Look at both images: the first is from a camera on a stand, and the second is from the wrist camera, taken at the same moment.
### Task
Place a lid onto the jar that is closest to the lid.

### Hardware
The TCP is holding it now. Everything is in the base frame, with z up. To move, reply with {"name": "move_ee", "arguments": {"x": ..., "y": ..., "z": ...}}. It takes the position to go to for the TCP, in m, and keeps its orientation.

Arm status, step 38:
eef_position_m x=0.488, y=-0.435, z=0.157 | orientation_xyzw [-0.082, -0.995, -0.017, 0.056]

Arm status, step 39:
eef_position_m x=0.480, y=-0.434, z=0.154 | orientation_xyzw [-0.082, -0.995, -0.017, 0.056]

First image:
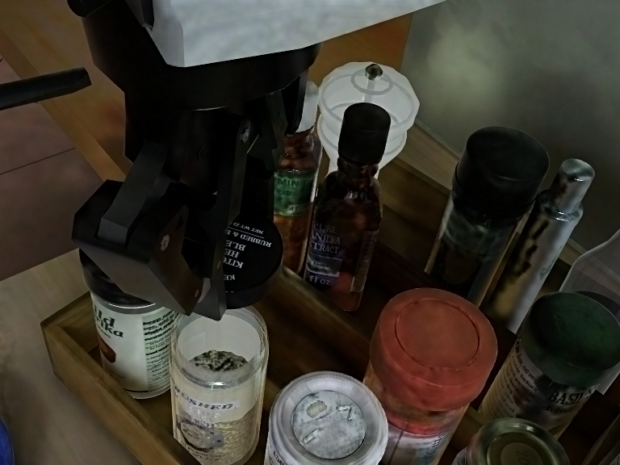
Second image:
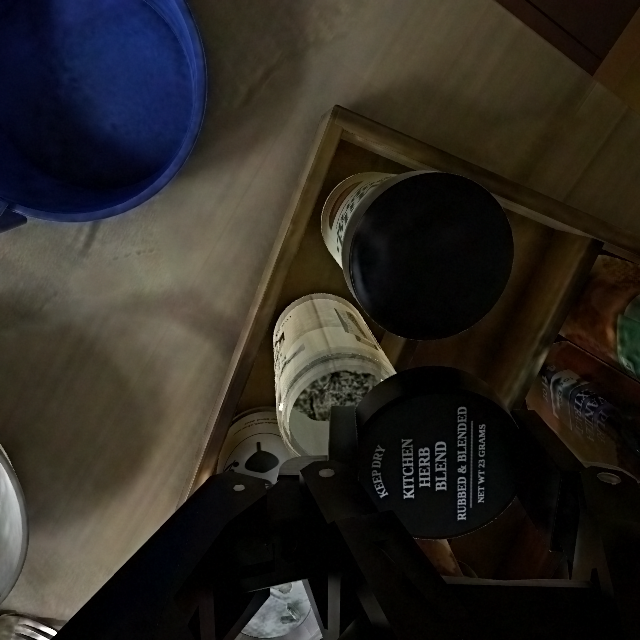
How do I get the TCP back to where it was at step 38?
{"name": "move_ee", "arguments": {"x": 0.488, "y": -0.435, "z": 0.157}}

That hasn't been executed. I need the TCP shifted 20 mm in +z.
{"name": "move_ee", "arguments": {"x": 0.480, "y": -0.434, "z": 0.174}}
